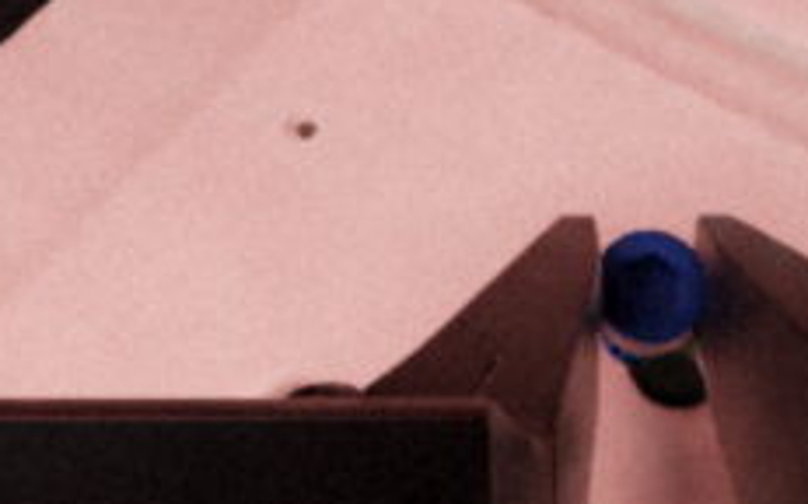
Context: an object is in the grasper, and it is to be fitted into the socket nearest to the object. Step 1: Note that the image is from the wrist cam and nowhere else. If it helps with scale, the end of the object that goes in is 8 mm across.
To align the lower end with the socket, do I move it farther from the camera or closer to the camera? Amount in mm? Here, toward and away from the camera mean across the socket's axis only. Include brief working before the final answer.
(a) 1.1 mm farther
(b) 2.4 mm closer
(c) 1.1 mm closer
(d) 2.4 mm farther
Lower end at [630, 334], socket at [674, 360]
Gap along the axis ≈ 2.4 mm
Pushed straight in, it lands at [630, 339]
Its miss has a component of 17.6 px farther from the camera
Scale that way ≈ 7.2 px/mm
Offset = 17.6 / 7.2 = 2.4 mm
So: b
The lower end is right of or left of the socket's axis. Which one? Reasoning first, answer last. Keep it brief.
Lower end at [630, 334], socket at [674, 360]
Gap along the axis ≈ 2.4 mm
Pushed straight in, it lands at [630, 339]
Its miss has a component of 44.6 px left
Scale that way ≈ 7.42 px/mm
Offset = 44.6 / 7.42 = 6.0 mm
So: left
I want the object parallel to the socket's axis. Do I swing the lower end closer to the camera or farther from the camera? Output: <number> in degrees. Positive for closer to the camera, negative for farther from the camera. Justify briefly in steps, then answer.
If it were straight, the object would be seen about 18° from end-on
It's seen about 12° from end-on
Its tail end leans 18 - 12 = 6° closer to the camera, so its lower end points farther from the camera
So: 6
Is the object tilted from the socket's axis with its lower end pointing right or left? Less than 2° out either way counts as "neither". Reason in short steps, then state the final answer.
Lower end at [630, 334]
20 mm back along its center line: [644, 301]
If it were straight, that would be at [629, 279]
The difference has a component of 15.8 px right
At about 8.68 px/mm, that's 15.8 / 8.68 = 1.8 mm
Its tail end leans asin(1.8 / 20) = 5° that way, so its lower end points left
So: left
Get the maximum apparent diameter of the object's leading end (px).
62 px
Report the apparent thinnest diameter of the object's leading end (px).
59 px
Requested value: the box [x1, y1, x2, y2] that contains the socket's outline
[642, 328, 707, 393]
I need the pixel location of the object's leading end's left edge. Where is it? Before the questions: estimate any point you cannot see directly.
[600, 331]
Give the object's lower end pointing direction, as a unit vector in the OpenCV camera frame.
[0.00, 0.38, 0.92]
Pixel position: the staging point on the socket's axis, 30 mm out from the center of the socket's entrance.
[683, 278]
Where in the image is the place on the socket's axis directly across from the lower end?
[675, 355]
